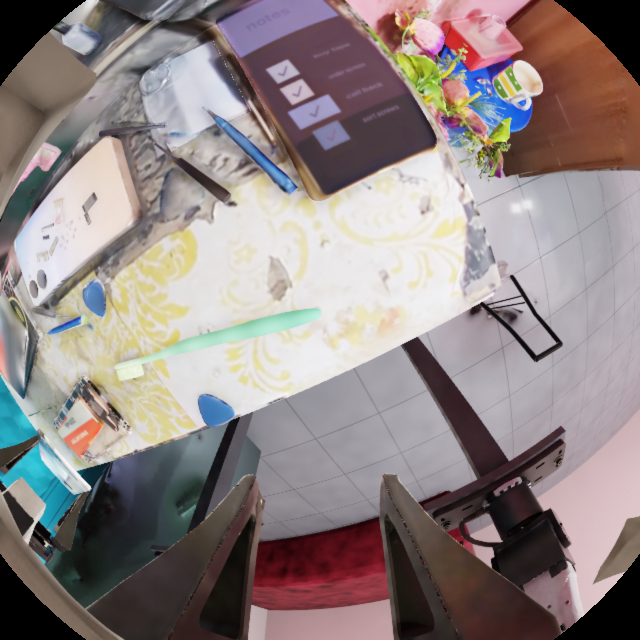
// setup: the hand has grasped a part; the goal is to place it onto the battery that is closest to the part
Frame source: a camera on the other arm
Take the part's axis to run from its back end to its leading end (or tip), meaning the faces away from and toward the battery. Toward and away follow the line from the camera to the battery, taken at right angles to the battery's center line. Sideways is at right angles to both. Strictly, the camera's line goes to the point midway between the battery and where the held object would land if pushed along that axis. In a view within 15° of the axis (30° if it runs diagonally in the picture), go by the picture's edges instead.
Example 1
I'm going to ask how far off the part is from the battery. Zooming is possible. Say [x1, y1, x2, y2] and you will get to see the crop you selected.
[0, 350, 180, 530]
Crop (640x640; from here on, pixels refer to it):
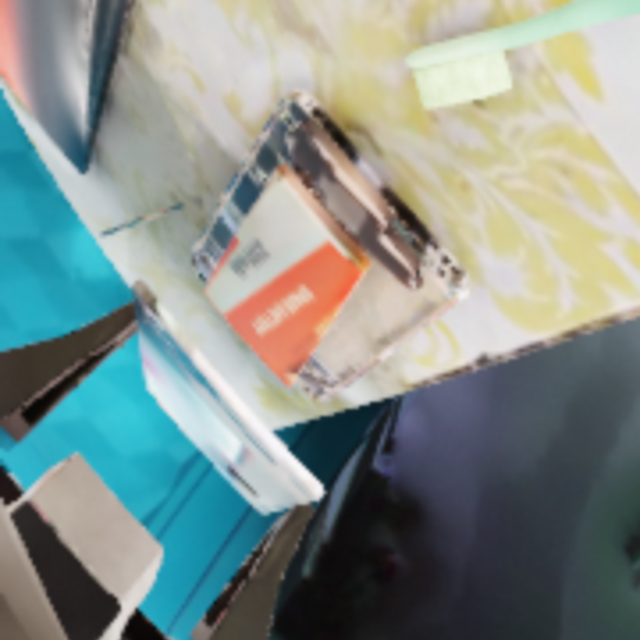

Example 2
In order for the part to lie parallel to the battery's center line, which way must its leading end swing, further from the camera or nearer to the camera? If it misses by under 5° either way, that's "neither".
further

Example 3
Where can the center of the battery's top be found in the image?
(278, 293)

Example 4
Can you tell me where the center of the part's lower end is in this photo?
(212, 416)

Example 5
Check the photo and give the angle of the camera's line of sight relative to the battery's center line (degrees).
66

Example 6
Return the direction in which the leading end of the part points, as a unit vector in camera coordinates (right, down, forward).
[0.15, -0.37, 0.91]

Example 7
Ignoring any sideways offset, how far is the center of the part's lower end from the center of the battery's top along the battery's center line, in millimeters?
42.8 mm

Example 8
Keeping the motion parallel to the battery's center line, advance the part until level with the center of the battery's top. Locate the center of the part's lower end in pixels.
(275, 340)
